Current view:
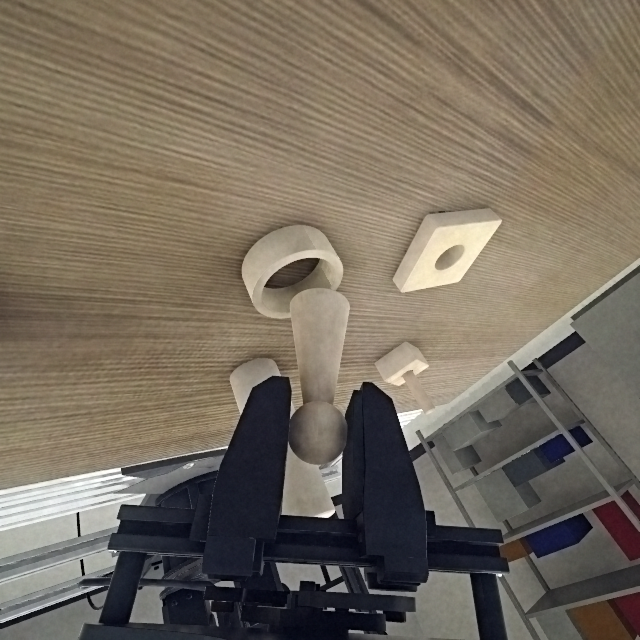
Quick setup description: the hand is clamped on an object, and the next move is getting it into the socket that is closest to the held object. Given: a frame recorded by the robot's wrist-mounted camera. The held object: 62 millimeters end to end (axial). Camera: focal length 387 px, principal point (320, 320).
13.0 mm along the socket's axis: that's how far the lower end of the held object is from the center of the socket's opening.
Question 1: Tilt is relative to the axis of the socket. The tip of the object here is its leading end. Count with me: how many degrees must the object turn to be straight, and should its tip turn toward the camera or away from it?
9 degrees, toward the camera.

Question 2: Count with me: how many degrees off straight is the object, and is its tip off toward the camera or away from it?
9 degrees, away from the camera.

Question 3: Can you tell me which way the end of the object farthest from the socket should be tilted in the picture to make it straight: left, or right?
Right

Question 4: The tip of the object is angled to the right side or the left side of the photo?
It is angled to the right side.
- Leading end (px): (319, 307)
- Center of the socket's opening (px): (299, 287)
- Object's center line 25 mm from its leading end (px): (318, 360)
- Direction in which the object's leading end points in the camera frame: [0.01, -0.80, 0.60]
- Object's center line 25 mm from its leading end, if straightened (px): (345, 357)
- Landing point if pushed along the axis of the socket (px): (307, 284)
